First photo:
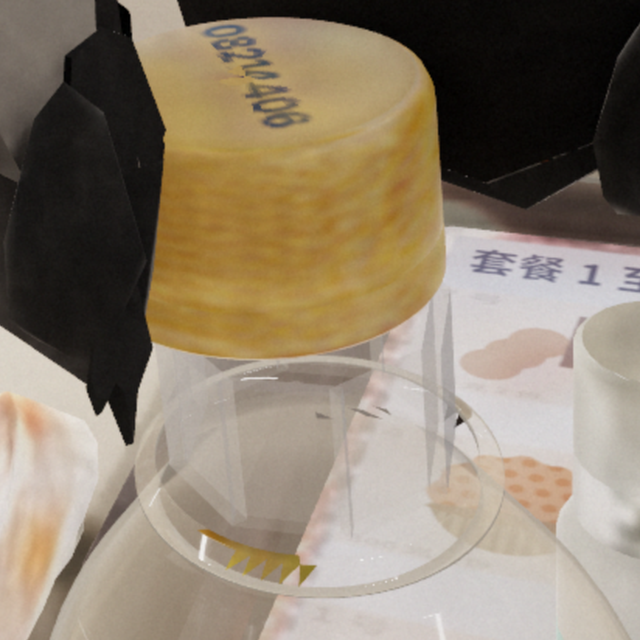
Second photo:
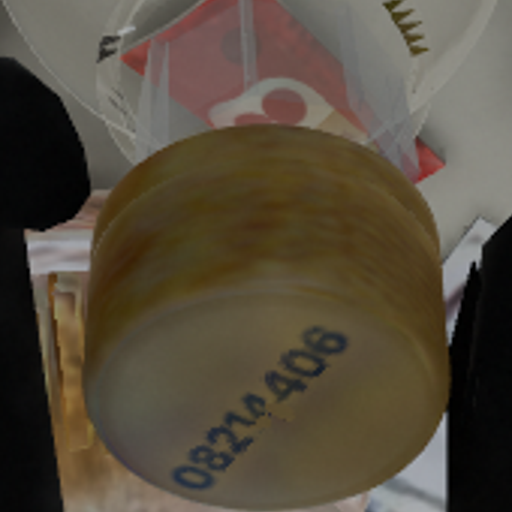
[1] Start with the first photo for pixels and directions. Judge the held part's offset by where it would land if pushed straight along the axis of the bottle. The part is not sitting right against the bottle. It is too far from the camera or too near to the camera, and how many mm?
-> Too far from the camera, by 4.2 mm.
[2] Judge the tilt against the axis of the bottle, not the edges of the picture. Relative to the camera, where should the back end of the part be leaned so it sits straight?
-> Toward the camera
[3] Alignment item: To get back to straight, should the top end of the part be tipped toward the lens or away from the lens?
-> The top end should be tipped 3° toward the lens.
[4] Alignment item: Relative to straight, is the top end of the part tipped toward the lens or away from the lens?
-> The top end is tipped 3° away from the lens.
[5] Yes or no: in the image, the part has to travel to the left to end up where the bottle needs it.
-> No
